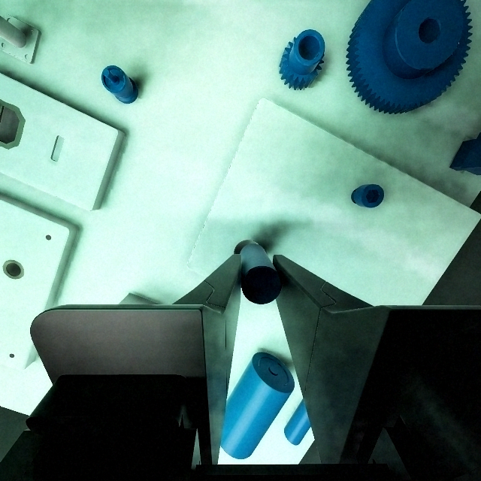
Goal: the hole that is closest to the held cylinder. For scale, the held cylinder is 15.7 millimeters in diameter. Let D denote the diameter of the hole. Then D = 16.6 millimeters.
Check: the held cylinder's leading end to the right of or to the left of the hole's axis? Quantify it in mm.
Right, 2.5 mm
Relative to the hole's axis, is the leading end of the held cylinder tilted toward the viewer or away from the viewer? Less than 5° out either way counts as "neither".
neither
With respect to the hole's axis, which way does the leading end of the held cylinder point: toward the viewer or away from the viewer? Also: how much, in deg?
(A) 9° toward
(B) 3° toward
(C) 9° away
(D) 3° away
D
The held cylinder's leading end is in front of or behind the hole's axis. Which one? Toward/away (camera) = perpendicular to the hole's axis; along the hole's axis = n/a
Behind
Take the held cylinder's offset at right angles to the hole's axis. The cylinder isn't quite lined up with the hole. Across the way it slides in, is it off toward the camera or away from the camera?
away
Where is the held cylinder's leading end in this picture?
(252, 256)
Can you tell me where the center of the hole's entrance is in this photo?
(247, 253)
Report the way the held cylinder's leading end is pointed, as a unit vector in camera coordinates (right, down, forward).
[-0.02, -0.17, 0.99]
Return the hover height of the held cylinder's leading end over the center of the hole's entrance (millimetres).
3.3 mm
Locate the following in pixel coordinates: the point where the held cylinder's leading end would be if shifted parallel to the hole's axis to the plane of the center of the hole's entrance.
(252, 254)
